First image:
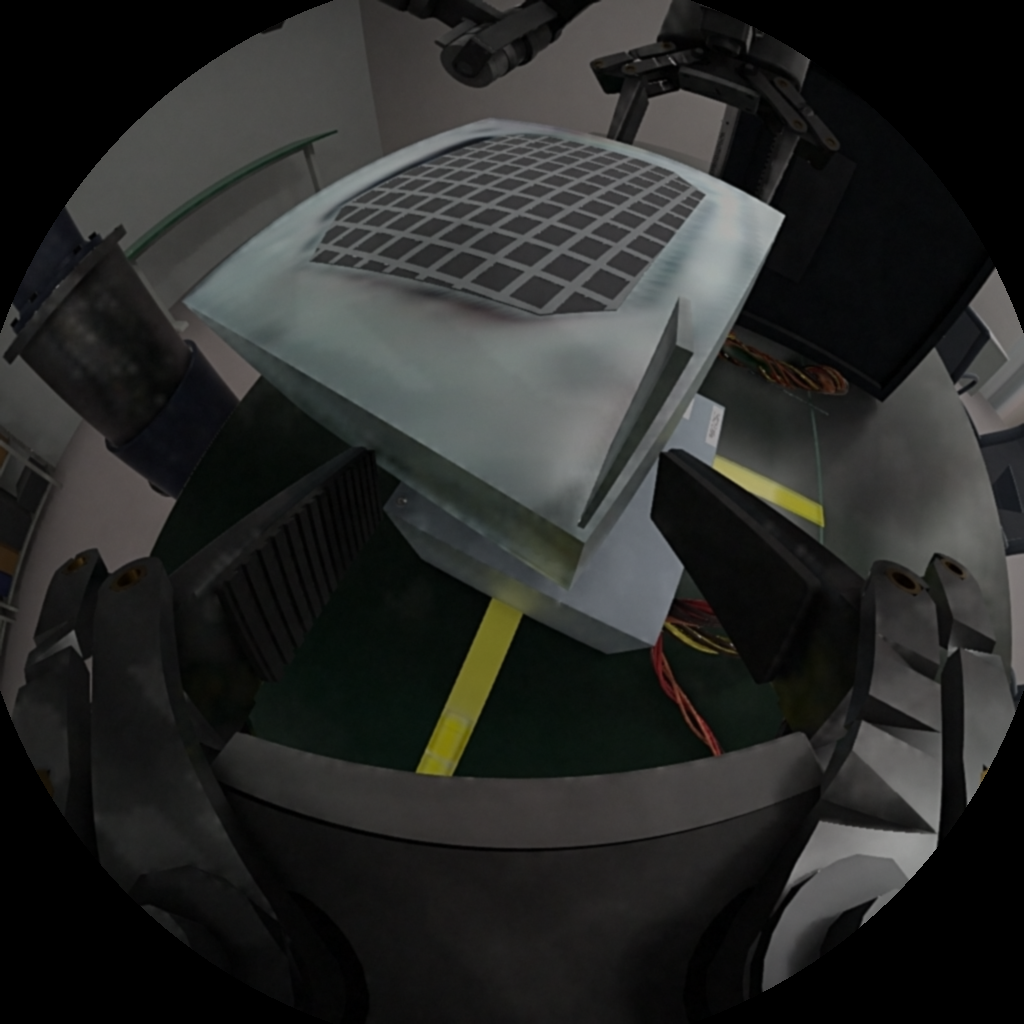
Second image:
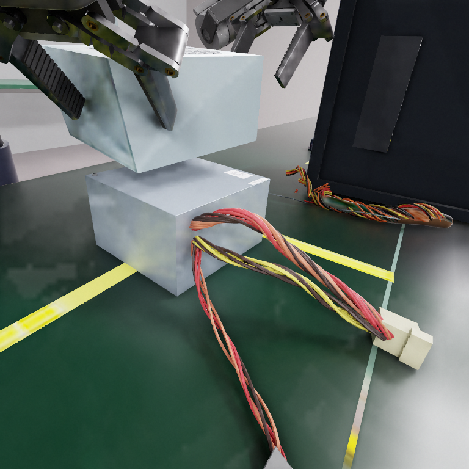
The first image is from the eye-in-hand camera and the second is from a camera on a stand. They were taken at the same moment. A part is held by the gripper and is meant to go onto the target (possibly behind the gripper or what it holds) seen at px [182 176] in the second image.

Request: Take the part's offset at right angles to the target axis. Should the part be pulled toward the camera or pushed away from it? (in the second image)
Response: pulled
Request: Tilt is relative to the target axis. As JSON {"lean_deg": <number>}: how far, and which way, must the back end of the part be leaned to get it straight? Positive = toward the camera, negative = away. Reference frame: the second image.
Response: {"lean_deg": -6}
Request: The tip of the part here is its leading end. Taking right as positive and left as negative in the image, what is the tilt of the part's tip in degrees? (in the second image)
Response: 3°
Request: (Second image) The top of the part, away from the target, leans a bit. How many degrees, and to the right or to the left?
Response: 3° to the left
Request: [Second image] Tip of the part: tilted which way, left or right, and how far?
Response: 3° to the right
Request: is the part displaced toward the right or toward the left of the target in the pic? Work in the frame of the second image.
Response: toward the left
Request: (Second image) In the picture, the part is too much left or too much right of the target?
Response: Too much left
